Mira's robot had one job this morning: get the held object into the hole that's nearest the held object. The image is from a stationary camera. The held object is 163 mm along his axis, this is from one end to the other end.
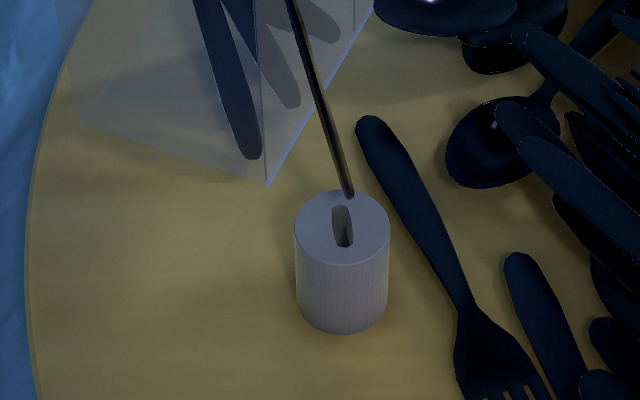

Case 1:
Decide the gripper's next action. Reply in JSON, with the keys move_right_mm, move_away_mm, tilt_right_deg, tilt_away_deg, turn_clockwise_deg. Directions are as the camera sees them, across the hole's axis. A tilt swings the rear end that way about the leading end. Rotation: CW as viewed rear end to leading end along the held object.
{"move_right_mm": -2.0, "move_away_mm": -0.7, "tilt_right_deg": 11, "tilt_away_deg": 1, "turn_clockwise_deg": 0}
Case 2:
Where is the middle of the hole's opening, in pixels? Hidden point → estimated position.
(342, 225)
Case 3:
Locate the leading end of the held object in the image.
(349, 193)
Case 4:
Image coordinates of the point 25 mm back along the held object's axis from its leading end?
(332, 135)
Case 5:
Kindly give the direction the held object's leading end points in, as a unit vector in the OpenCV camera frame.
[0.20, 0.60, 0.77]
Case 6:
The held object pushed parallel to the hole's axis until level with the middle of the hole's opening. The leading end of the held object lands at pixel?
(349, 223)
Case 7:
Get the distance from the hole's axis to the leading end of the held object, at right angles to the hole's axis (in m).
0.0022 m
